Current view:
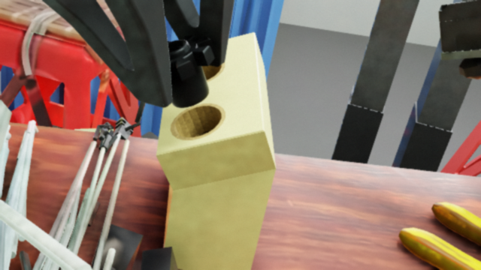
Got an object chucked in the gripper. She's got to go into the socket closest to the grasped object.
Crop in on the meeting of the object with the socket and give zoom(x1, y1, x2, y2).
zoom(140, 10, 290, 160)
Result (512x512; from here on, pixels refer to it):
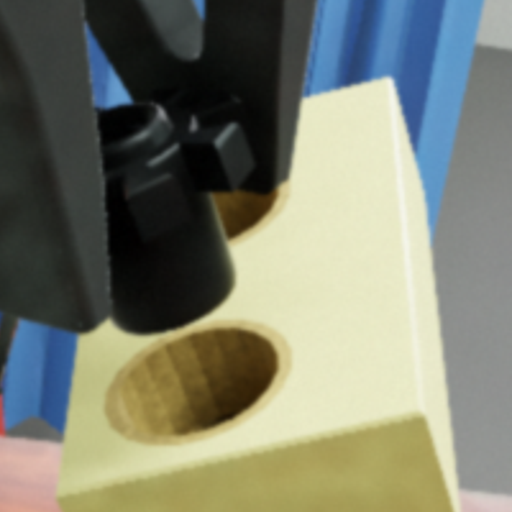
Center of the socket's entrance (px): [197, 380]
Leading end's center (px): [176, 303]
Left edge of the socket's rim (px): [118, 411]
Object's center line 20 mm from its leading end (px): [105, 127]
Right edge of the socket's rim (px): [276, 349]
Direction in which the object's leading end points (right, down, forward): [0.30, 0.81, 0.50]
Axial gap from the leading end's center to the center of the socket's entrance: 12.5 mm
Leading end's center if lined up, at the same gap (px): [160, 287]
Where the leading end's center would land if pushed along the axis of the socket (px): [212, 397]
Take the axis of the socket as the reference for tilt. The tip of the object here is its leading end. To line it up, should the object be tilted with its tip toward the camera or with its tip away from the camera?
Tilt it 8° with its tip away from the camera.
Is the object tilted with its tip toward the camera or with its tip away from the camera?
It's tilted 8° with its tip toward the camera.
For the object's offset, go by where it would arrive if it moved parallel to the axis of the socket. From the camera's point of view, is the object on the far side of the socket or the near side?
The near side
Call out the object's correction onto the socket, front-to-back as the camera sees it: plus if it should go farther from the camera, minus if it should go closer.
+4.0 mm
